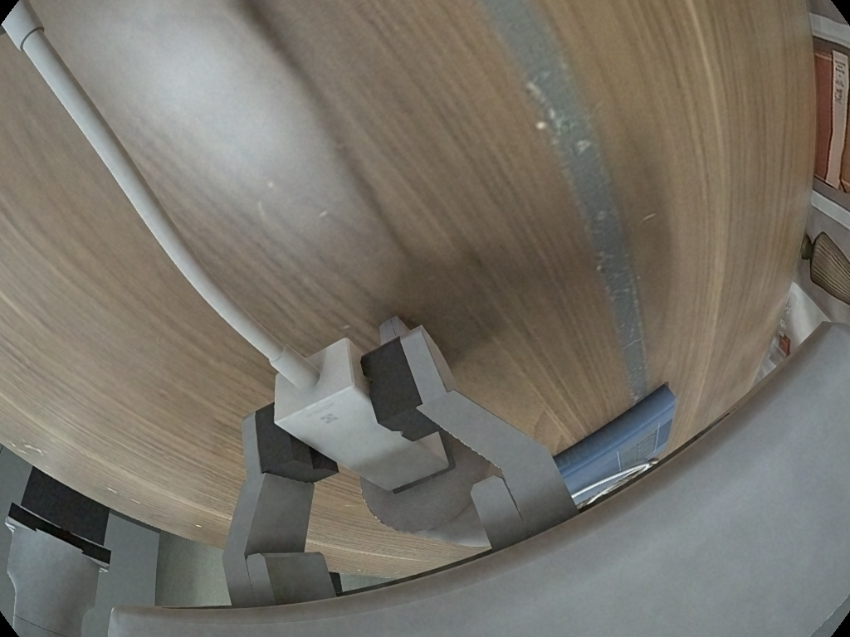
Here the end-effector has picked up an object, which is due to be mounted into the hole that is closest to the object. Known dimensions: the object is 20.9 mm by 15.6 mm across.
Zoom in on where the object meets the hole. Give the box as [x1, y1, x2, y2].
[140, 240, 520, 620]
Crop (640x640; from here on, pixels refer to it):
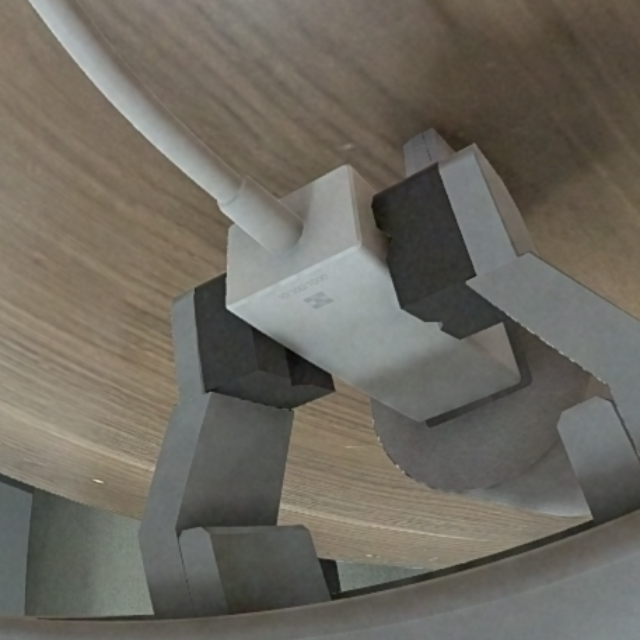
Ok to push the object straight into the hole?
No. Tilt the object's tail end 3° down in the image and 6° away from the camera, pivoting on its leading end. Move the object 0.8 mm up in the image. Then push it straight in.
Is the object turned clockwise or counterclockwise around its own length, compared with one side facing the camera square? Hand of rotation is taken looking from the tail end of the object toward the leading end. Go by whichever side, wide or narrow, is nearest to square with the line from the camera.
Clockwise
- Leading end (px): (459, 367)
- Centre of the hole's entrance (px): (468, 367)
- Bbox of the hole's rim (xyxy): [412, 303, 533, 429]
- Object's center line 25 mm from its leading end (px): (386, 313)
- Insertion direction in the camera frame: [0.51, 0.59, 0.63]
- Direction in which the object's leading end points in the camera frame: [0.41, 0.62, 0.67]
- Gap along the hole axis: 2.4 mm
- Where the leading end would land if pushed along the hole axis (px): (466, 370)
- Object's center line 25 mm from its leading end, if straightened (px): (371, 315)
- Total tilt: 6°
